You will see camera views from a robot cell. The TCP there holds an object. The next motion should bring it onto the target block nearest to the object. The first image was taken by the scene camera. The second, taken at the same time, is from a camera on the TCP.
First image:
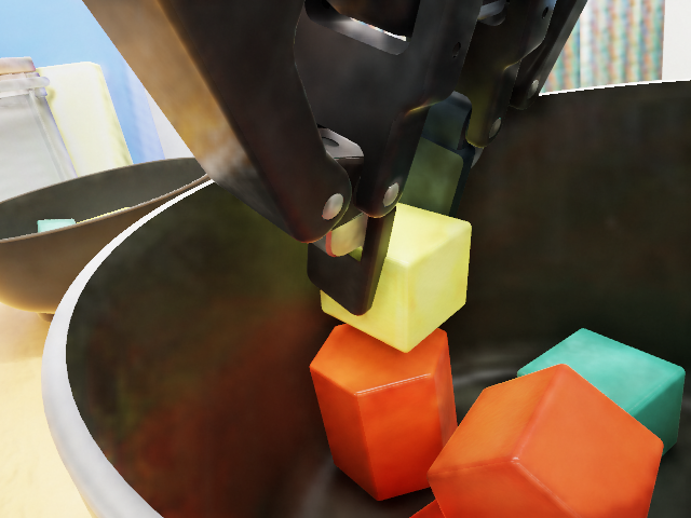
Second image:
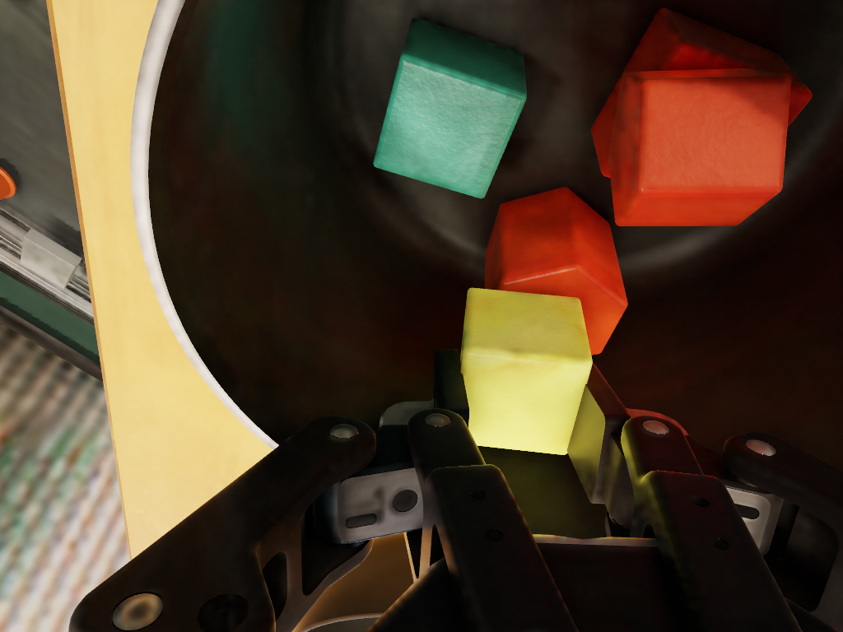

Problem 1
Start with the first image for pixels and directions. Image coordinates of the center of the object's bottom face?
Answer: (393,308)

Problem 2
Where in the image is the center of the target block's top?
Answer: (378,347)

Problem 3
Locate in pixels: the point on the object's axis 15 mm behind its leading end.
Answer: (393,266)

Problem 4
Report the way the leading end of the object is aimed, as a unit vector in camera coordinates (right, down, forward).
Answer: [0.05, 0.87, 0.48]

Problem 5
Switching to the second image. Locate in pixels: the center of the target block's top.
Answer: (553,320)

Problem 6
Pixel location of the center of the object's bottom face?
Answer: (515,338)

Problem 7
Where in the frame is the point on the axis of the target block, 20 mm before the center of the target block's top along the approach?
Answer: (559,372)

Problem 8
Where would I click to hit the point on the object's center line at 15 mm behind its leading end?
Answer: (517,372)

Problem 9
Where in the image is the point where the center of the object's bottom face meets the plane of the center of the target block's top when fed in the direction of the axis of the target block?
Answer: (515,321)

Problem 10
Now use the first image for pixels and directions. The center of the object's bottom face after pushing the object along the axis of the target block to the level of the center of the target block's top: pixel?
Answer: (396,327)

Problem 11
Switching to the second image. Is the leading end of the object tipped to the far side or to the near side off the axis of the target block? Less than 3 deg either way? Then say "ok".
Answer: far side

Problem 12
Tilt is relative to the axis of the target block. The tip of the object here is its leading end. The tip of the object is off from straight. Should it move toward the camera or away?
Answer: toward

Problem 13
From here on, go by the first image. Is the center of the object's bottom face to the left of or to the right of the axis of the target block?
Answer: right

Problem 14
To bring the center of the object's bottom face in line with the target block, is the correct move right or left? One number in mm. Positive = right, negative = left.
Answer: -6.4
